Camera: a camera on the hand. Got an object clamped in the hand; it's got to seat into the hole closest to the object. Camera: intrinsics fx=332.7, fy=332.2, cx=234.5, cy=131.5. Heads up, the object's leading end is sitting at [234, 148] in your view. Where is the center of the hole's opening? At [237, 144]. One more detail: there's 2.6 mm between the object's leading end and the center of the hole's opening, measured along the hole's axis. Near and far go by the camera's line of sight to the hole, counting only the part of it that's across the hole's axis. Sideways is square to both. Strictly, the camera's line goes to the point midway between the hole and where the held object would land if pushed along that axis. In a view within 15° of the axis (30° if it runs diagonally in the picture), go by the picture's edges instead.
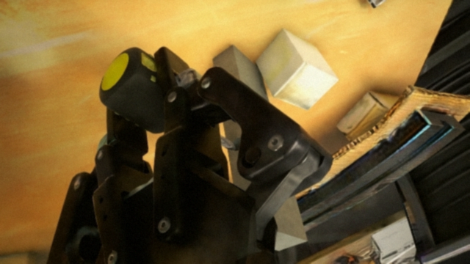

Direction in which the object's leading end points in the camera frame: [0.61, 0.43, 0.66]
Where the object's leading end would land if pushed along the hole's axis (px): [237, 150]
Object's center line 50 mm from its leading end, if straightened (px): [183, 120]
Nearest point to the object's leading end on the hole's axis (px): [235, 142]

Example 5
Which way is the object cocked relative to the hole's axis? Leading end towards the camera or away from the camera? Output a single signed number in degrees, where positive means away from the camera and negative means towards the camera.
-3

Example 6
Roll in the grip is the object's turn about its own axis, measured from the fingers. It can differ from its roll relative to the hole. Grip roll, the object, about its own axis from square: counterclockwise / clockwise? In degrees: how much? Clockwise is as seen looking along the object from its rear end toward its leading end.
Hard to tell from this view: probably between 40 degrees clockwise and 1 degree clockwise. I'd look again from closer, or from another side.

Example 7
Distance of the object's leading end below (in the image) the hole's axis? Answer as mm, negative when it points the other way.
4

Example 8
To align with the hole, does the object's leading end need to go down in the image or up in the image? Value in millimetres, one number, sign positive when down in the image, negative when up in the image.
-4

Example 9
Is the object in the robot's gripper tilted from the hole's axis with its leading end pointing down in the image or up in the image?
Down

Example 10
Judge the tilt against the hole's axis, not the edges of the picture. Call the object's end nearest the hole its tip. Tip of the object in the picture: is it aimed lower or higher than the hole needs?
lower
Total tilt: 4 degrees
